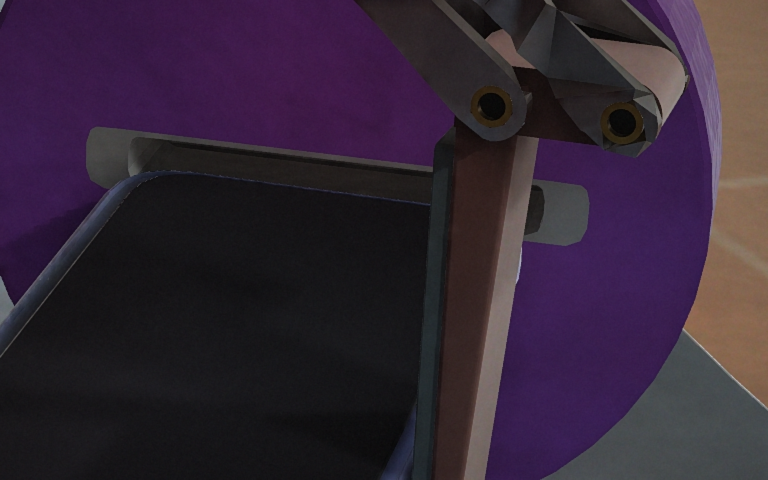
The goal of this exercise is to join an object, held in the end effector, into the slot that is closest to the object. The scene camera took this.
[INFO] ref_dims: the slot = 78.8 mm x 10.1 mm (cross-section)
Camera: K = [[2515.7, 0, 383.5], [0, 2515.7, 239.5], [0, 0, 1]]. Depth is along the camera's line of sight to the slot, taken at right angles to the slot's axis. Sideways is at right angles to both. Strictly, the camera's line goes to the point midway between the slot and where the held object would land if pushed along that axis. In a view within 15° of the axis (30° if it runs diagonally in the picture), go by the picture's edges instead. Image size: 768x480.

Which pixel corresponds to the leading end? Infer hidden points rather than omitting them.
(327, 206)
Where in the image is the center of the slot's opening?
(333, 186)
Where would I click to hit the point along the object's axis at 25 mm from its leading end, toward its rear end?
(287, 270)
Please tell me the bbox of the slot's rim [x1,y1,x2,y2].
[128, 137, 544, 232]
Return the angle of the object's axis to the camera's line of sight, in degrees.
32
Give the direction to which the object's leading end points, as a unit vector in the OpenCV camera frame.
[0.26, -0.46, 0.85]
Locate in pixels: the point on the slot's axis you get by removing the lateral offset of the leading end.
(327, 195)
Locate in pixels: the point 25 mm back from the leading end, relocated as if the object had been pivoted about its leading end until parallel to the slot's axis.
(298, 255)
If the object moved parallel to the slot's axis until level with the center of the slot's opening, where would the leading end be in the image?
(333, 197)
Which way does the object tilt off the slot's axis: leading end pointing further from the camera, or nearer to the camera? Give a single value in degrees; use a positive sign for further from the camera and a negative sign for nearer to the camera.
-9
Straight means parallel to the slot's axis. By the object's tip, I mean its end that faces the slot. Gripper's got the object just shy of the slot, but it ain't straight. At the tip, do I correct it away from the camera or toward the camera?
Away
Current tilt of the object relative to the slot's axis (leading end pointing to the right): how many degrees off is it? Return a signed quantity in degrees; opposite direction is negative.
1
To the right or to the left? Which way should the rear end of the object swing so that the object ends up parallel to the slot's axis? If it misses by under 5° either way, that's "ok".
ok
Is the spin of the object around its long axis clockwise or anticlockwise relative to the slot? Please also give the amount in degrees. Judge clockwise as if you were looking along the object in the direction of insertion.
1° anticlockwise
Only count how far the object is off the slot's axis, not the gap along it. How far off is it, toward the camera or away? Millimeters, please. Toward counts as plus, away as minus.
-2 mm
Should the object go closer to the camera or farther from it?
Closer
